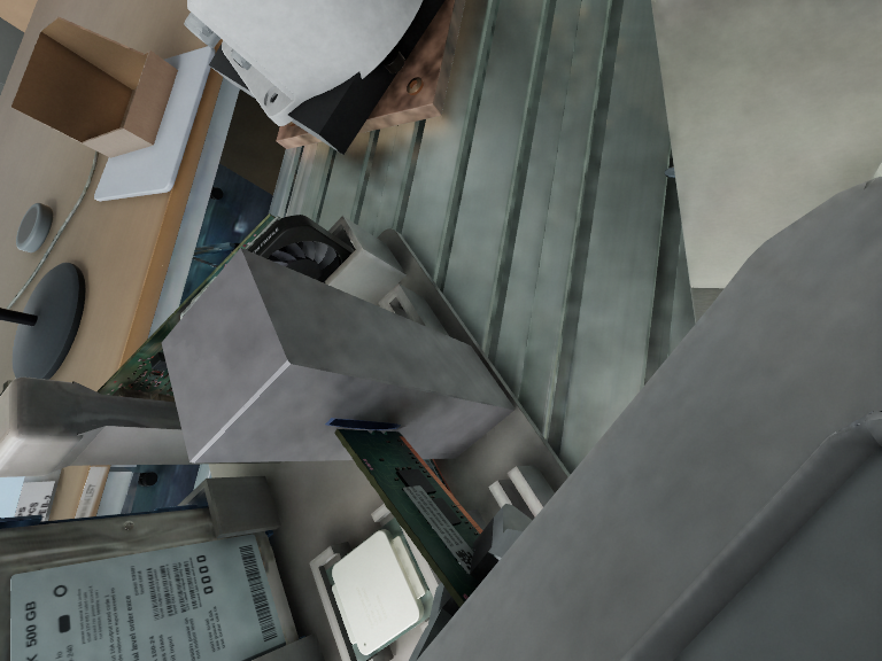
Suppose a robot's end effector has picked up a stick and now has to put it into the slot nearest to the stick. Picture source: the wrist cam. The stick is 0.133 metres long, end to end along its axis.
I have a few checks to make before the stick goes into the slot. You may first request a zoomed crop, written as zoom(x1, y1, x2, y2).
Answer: zoom(260, 350, 510, 600)
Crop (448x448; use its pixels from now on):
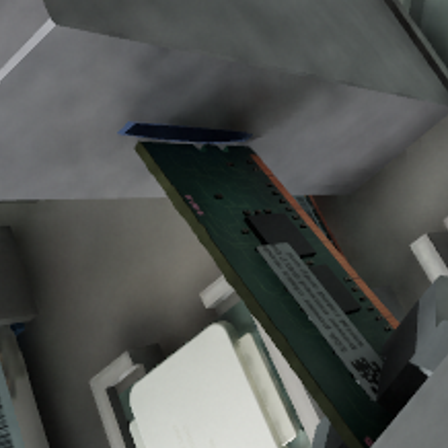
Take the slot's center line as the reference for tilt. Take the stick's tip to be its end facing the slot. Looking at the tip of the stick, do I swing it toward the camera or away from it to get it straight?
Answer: Toward
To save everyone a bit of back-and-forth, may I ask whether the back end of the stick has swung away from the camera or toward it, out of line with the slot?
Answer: Toward
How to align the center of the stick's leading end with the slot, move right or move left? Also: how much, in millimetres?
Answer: 0 mm
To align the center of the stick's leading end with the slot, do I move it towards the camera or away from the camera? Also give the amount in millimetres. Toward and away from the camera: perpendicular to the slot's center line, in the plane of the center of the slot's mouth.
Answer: 4 mm towards
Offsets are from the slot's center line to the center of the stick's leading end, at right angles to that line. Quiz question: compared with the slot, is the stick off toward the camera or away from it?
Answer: Away from it
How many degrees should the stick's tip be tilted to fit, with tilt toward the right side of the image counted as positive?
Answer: 10°
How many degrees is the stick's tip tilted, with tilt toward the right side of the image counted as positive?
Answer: -10°
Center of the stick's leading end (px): [196, 146]
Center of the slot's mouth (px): [190, 134]
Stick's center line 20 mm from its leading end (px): [259, 226]
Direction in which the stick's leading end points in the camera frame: [-0.62, -0.55, 0.56]
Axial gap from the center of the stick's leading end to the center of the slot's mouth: 1 mm
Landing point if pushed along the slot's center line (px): [194, 142]
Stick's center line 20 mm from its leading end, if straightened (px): [243, 243]
